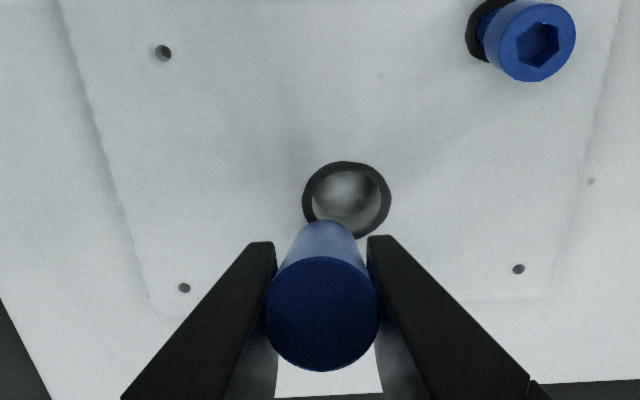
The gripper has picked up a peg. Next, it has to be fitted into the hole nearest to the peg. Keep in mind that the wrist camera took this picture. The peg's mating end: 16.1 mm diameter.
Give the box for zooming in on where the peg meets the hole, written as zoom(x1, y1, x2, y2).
zoom(170, 90, 480, 400)
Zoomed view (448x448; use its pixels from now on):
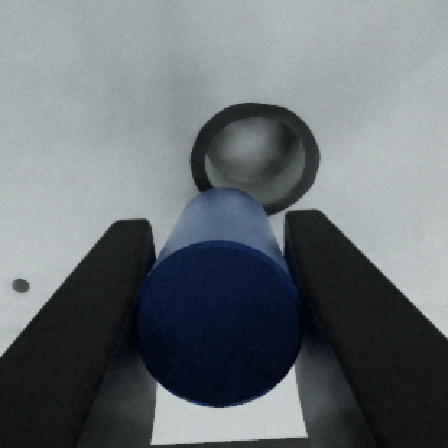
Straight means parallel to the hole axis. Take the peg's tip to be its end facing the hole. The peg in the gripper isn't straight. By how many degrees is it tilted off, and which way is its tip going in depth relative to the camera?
25°, tip away from the camera
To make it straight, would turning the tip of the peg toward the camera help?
Yes
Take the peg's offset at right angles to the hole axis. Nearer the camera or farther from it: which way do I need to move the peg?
Nearer the camera.
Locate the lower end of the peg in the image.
(223, 233)
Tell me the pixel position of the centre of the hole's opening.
(255, 163)
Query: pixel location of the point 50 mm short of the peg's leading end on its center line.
(218, 324)
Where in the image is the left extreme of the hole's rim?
(204, 167)
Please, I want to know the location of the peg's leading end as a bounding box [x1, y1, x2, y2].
[176, 186, 270, 279]
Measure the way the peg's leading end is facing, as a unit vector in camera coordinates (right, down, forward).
[0.02, -0.05, 1.00]
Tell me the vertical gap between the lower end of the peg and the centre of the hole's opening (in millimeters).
5 mm
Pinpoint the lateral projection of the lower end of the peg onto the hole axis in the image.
(257, 176)
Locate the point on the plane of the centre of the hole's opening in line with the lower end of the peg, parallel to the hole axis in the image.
(222, 218)
